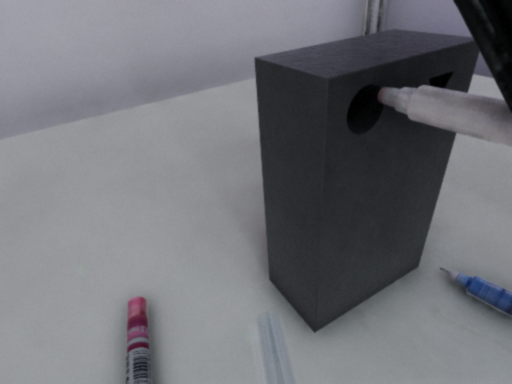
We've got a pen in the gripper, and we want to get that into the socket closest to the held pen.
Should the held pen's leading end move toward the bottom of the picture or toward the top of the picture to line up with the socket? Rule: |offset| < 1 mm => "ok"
Down

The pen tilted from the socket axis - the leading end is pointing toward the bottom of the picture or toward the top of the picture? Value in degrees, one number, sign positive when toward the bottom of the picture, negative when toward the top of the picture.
+3

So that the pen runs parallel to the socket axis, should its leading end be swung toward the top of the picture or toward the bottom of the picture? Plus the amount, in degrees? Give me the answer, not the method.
Up, 3°
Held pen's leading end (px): [379, 94]

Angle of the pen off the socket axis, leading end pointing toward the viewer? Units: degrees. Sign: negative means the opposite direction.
+2

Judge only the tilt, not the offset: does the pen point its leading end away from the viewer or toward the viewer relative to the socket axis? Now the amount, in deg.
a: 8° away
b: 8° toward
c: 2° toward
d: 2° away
c
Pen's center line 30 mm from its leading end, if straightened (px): [480, 123]
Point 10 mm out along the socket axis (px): [392, 119]
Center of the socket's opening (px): [365, 110]
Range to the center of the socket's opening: 11.0 cm
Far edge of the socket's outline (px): [380, 114]
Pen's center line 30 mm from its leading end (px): [485, 118]

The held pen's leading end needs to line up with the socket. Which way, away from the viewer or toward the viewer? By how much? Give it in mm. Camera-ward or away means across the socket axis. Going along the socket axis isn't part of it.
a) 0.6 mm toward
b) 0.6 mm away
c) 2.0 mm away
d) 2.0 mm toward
d
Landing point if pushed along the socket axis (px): [377, 93]
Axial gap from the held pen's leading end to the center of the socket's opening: 1.0 mm
